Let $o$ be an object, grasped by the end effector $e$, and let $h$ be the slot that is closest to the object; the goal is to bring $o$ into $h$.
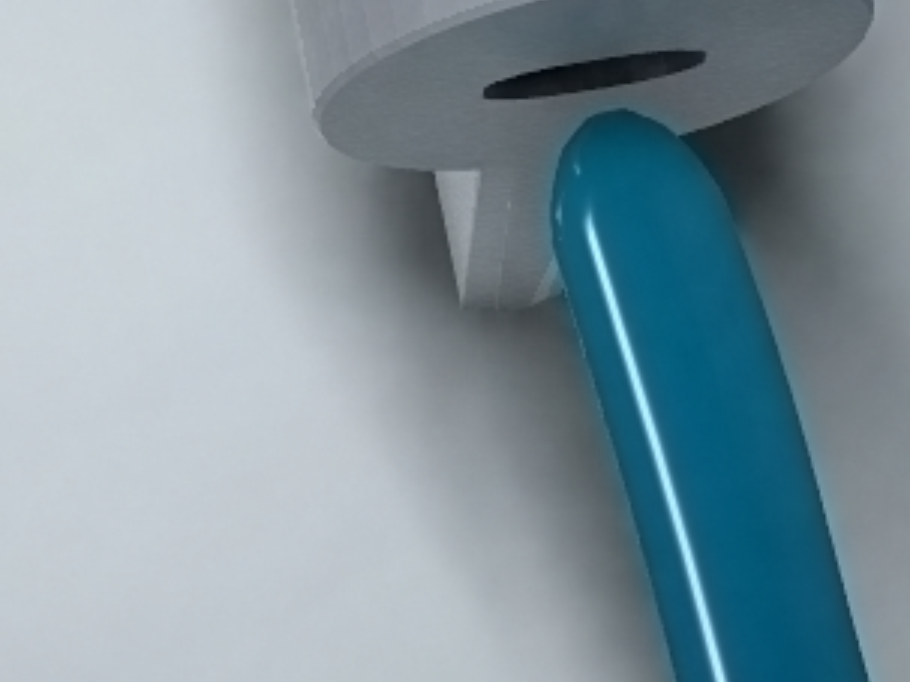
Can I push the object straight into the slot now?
No. Tilt the object's tail end 4 deg to the left and 5 deg away from the viewer, pivoting on its leading end. Then push it straight in.
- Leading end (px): (607, 116)
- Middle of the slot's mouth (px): (594, 75)
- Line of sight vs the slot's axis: 73 deg
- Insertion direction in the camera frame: [-0.17, -0.94, 0.30]
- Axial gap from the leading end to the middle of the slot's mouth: 3 mm
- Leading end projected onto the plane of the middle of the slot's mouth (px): (598, 72)
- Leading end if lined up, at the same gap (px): (603, 118)
